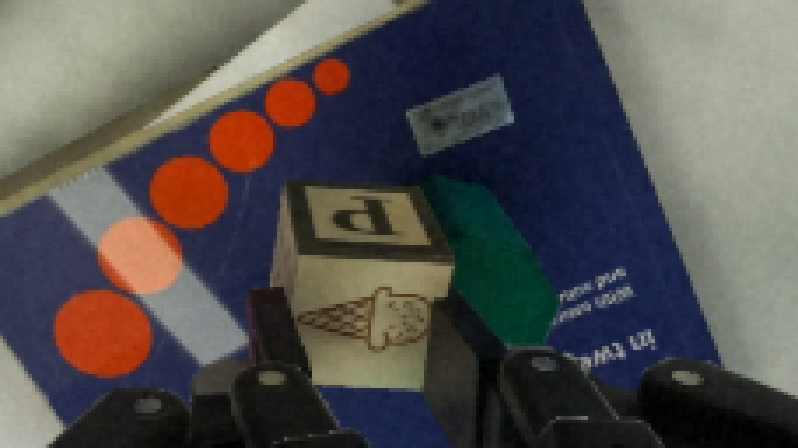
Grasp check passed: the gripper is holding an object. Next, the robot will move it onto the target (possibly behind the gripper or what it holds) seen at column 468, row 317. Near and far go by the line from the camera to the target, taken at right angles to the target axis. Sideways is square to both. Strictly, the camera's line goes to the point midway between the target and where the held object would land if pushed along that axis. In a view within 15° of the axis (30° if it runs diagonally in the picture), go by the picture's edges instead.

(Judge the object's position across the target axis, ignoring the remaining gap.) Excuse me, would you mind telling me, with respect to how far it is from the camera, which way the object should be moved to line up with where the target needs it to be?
Farther from the camera
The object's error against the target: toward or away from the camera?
Toward
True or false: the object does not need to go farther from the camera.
False
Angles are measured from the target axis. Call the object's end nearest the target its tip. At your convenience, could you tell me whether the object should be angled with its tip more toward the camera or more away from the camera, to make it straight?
Away
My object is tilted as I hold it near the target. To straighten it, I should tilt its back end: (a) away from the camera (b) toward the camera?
b
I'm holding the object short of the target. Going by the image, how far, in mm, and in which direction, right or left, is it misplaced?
21.4 mm, left
